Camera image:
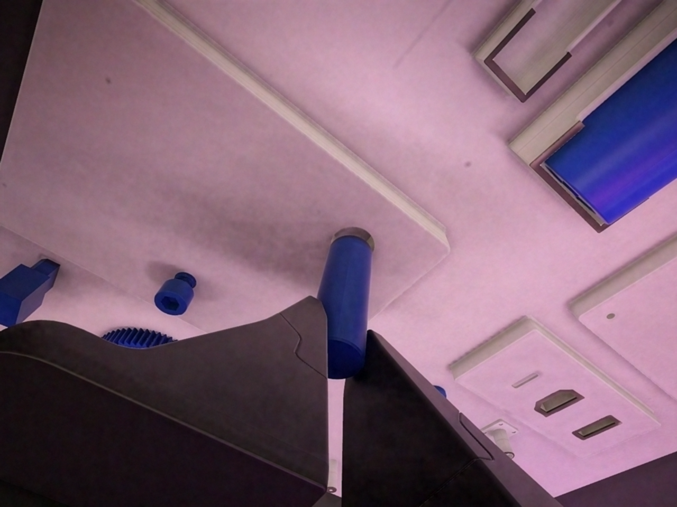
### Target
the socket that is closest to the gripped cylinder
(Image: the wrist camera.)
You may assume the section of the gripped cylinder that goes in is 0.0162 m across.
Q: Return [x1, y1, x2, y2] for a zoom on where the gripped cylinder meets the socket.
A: [230, 160, 450, 380]
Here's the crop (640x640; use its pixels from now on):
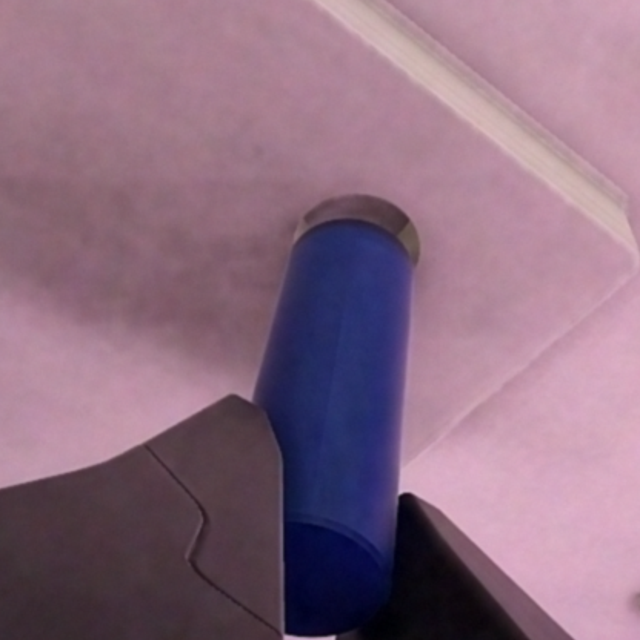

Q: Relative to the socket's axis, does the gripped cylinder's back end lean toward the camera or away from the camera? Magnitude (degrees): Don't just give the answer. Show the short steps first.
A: If it were straight, the gripped cylinder would be seen about 33° from end-on
It's seen about 34° from end-on
Its back end leans 34 - 33 = 1° away from the camera, so its leading end points toward the camera
So: Away, 1°

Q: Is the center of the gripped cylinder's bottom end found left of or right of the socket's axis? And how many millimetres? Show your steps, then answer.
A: Leading end at (350, 271), socket at (355, 250)
Gap along the axis ≈ 8.1 mm
Pushed straight in, it lands at (351, 237)
Its miss has a component of 4.7 px left
Scale that way ≈ 7.51 px/mm
Offset = 4.7 / 7.51 = 0.6 mm
So: Left, 0.6 mm

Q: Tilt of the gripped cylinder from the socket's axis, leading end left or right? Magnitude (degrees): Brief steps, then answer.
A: Leading end at (350, 271)
30 mm back along its center line: (325, 431)
If it were straight, that would be at (346, 431)
The difference has a component of 20.9 px left
At about 9.7 px/mm, that's 20.9 / 9.7 = 2.2 mm
Its back end leans asin(2.2 / 30) = 4° that way, so its leading end points right
So: Right, 4°

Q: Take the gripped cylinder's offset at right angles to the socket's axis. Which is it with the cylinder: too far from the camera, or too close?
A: Too close to the camera, 1.9 mm.

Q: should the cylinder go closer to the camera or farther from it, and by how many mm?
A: farther from the camera, 1.9 mm

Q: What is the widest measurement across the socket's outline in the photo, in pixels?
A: 125 px

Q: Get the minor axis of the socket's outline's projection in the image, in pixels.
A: 105 px

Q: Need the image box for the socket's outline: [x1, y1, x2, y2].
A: [293, 195, 419, 301]

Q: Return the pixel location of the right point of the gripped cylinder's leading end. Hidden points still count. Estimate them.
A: (414, 275)

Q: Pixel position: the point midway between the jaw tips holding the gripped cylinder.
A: (326, 482)

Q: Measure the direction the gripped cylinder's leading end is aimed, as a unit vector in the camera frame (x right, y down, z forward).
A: [0.12, -0.55, 0.82]

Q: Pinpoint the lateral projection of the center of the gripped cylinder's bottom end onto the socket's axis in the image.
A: (355, 283)
